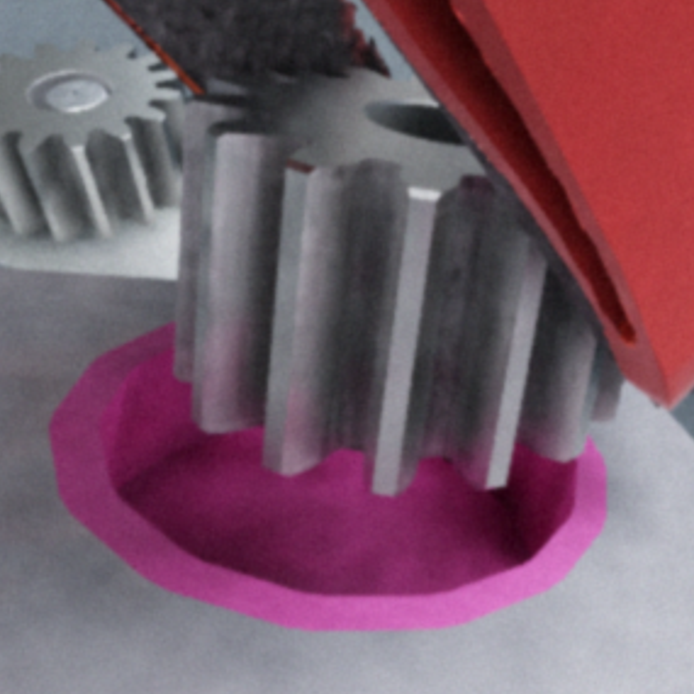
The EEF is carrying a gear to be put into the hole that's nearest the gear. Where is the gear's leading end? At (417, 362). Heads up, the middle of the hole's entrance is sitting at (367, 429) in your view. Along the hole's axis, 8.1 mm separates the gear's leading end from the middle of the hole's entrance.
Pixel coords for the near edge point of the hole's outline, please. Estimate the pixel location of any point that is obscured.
(311, 594)
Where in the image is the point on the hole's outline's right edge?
(578, 473)
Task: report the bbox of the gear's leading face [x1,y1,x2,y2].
[174, 275, 617, 498]
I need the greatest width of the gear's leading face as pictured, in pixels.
444 px
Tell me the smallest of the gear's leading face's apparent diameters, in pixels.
221 px
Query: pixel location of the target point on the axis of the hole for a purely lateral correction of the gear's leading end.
(387, 360)
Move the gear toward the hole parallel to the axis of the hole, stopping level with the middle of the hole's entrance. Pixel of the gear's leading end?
(396, 429)
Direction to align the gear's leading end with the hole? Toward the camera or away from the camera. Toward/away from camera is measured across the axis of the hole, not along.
Toward
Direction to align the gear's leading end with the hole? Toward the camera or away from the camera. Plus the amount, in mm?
Toward, 1 mm
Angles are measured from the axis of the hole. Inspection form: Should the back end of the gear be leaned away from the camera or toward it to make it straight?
The back end should be leaned 2° away from the camera.
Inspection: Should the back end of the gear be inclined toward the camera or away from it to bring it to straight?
The back end should be inclined 2° away from the camera.
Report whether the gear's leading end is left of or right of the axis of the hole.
Right
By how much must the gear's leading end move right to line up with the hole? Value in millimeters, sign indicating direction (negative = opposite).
-3
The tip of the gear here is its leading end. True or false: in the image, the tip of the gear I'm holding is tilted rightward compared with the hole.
True
